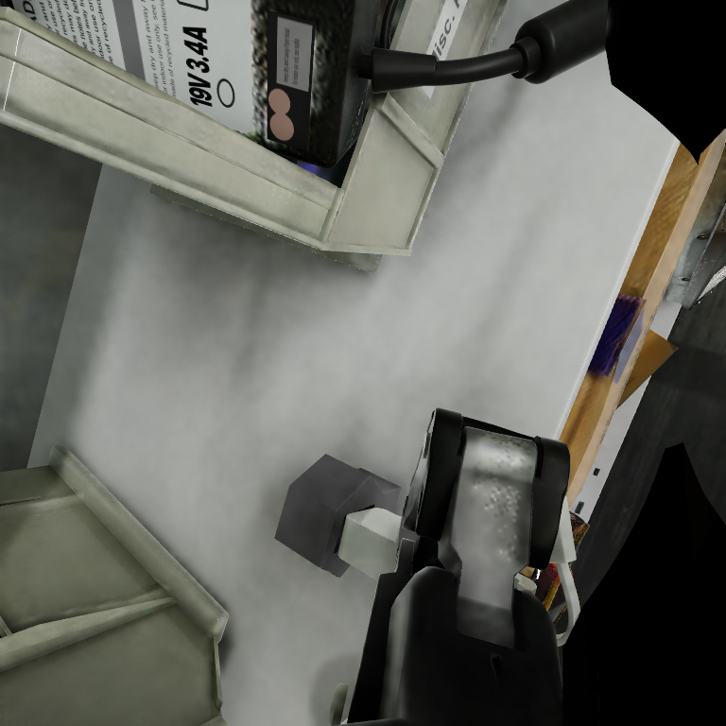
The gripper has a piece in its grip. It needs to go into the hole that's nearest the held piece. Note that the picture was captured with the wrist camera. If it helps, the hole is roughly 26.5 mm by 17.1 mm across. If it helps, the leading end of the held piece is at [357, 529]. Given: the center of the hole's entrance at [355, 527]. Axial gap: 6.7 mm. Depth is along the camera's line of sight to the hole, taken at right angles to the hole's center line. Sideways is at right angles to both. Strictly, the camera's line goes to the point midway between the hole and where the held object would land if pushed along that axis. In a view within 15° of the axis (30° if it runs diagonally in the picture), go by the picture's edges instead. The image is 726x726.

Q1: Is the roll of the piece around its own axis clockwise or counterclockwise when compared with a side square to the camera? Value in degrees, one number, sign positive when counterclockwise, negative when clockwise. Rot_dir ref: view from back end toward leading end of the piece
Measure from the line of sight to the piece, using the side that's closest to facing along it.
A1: 25
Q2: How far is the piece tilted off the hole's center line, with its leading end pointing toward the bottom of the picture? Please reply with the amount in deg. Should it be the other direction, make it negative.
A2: 1
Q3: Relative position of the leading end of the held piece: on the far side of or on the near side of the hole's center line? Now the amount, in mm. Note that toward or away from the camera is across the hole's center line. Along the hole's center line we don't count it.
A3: near side, 13 mm
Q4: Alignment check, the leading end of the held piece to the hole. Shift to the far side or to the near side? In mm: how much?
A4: far side, 13 mm
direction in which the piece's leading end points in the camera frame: [-0.76, -0.19, 0.62]
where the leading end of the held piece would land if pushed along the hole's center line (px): [344, 521]
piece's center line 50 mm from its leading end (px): [467, 588]
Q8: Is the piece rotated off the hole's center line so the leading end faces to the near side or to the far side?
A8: far side
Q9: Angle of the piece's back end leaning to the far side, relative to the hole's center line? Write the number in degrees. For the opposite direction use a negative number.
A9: -9
